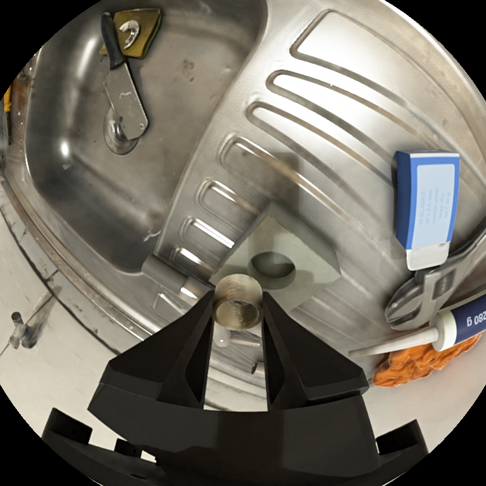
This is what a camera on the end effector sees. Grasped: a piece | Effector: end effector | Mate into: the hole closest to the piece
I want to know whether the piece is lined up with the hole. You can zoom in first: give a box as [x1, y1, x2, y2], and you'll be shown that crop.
[200, 220, 340, 360]
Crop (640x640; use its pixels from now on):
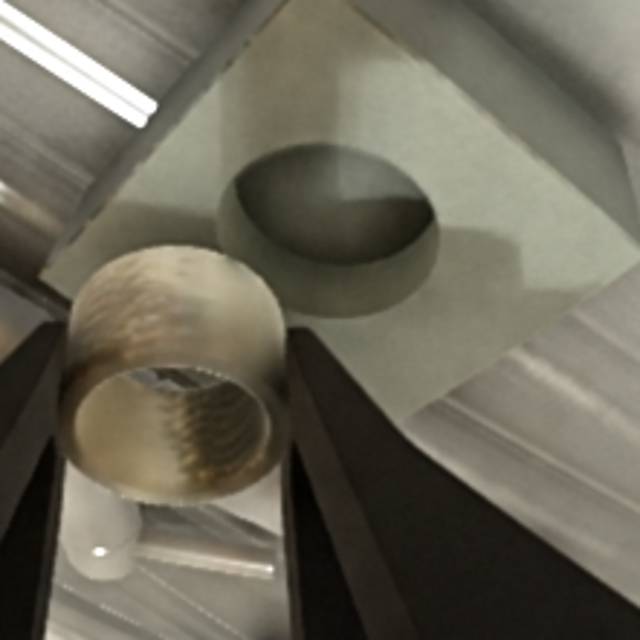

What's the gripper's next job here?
Swing the piece's back end 12 degrees left and 7 degrees away from the camera, pivoting on its leading end. Move the piece 17 mm right and 14 mm toward the camera. Then push it straight in.
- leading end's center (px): [176, 327]
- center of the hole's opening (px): [326, 237]
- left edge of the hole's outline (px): [217, 207]
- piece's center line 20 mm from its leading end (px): [172, 435]
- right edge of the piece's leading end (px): [280, 342]
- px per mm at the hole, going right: 7.2
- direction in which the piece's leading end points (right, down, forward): [0.01, -0.46, 0.89]
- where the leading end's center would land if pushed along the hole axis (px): [196, 274]
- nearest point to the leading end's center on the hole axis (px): [315, 294]
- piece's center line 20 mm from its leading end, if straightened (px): [135, 439]
